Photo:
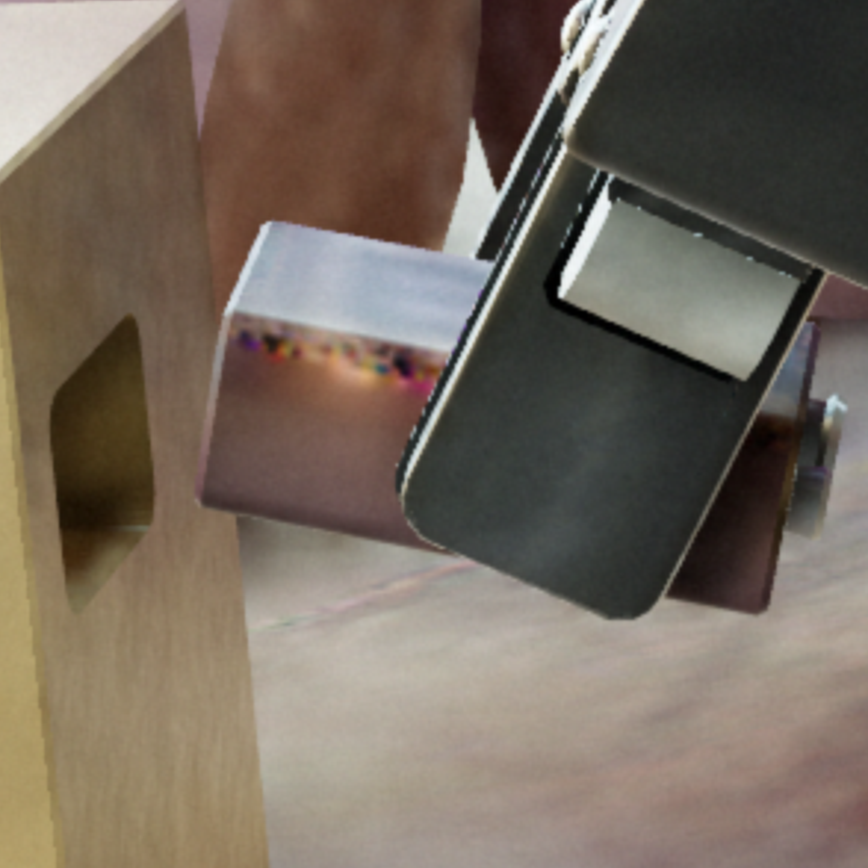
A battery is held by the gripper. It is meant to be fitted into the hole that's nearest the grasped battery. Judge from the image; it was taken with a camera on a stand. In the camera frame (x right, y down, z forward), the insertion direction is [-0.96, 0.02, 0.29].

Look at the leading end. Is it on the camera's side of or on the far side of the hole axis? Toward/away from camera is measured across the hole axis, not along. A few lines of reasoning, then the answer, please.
Leading end at [229, 360], hole at [103, 462]
Gap along the axis ≈ 9.1 mm
Pushed straight in, it lands at [117, 363]
Its miss has a component of 15.6 px away from the camera
Scale that way ≈ 3.47 px/mm
Offset = 15.6 / 3.47 = 4.5 mm
Answer: Far side
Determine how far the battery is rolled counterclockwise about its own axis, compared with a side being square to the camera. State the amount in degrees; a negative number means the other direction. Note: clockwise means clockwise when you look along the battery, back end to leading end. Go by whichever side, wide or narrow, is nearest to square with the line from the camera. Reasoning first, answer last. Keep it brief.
Across its leading end, its midline runs from [213, 458] to [244, 261]
Square to the camera, that would run from [209, 465] to [249, 255]
So it's rolled about 21° counterclockwise
Answer: +21
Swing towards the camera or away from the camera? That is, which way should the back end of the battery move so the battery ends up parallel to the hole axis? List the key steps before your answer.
If it were straight, the battery would be seen about 75° from end-on
It's seen about 85° from end-on
Its back end leans 85 - 75 = 10° away from the camera, so its leading end points towards the camera
Answer: Towards
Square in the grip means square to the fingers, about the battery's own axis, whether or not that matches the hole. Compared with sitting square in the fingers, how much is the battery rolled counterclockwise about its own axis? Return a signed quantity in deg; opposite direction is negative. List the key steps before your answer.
Across its leading end, its midline runs from [213, 458] to [244, 261]
Square in the fingers, that would run from [214, 455] to [243, 264]
So it's rolled about 4° clockwise
Answer: -4
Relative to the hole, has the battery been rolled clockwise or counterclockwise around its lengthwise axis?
Counterclockwise
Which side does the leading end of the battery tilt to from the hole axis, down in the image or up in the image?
Up
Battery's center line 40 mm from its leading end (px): [731, 457]
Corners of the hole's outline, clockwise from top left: [136, 303], [158, 518], [69, 627], [46, 402]
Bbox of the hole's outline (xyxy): [46, 303, 158, 627]
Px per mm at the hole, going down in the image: 12.7
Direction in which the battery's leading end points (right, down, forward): [-0.97, -0.19, 0.12]
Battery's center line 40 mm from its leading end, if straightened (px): [732, 349]
